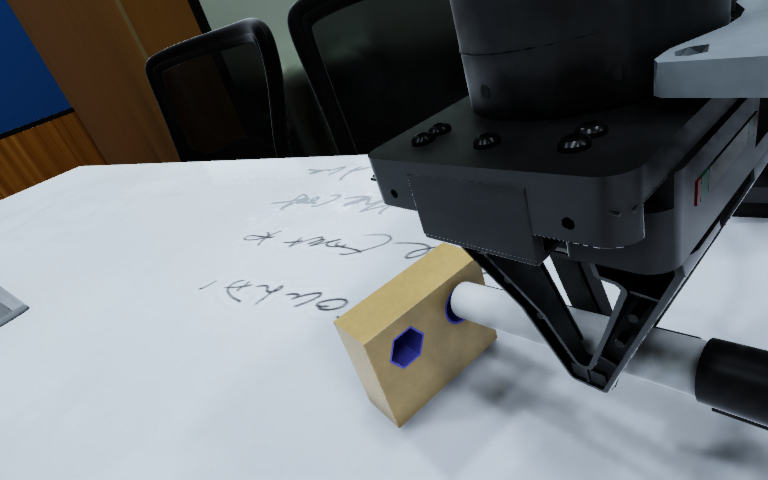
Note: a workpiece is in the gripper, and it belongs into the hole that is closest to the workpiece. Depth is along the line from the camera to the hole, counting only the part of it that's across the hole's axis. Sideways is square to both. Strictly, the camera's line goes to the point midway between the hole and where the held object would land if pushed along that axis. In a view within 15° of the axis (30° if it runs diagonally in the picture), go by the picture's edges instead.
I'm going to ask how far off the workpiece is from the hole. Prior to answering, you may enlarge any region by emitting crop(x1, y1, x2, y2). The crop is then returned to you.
crop(400, 220, 550, 370)
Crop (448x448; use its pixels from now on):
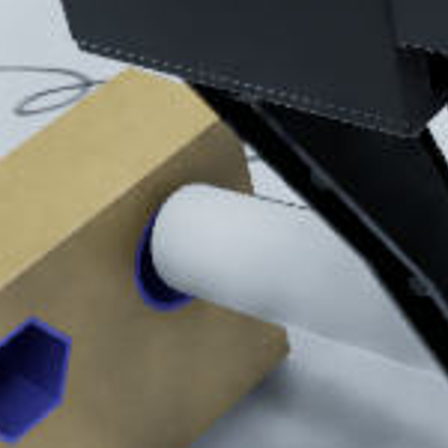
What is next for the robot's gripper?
Tilt the workpiece's back end 7° down in the image and 3° farther from the camera, pivoting on its leading end. Move the workpiece 1.8 mm down in the image and 4.2 mm farther from the camera. Then slide it straight in.
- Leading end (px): [184, 235]
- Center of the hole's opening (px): [183, 247]
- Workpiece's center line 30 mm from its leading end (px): [344, 281]
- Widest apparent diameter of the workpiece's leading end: 108 px
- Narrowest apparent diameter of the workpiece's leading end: 71 px
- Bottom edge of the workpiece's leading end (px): [166, 286]
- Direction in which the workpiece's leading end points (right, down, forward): [-0.60, -0.11, 0.79]
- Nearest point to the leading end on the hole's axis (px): [194, 253]
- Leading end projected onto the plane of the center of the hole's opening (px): [172, 230]
